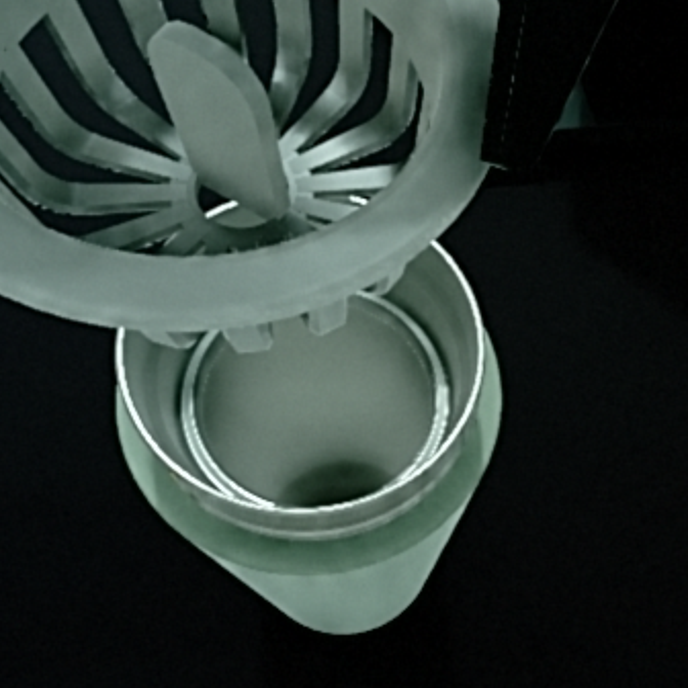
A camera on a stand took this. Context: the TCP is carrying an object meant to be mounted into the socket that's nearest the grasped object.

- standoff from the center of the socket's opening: 35.9 mm
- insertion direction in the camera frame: [-0.15, 0.32, 0.94]
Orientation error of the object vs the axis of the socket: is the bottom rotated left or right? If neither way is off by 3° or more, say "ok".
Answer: ok
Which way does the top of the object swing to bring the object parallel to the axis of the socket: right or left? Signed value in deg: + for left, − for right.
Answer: -1
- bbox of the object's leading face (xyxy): [58, 62, 418, 356]
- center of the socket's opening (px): (308, 339)
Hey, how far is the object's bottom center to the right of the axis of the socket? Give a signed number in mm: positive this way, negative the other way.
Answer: -3.2
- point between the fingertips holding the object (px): (114, 84)
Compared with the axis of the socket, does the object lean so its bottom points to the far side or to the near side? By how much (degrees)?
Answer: 0°
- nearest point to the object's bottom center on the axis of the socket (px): (274, 160)
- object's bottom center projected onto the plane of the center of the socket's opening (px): (289, 367)
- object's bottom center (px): (245, 198)
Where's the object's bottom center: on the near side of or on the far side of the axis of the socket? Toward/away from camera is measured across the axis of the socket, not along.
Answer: near side
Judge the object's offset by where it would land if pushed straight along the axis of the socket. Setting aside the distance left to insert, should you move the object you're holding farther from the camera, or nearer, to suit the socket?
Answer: Farther
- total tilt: 1°
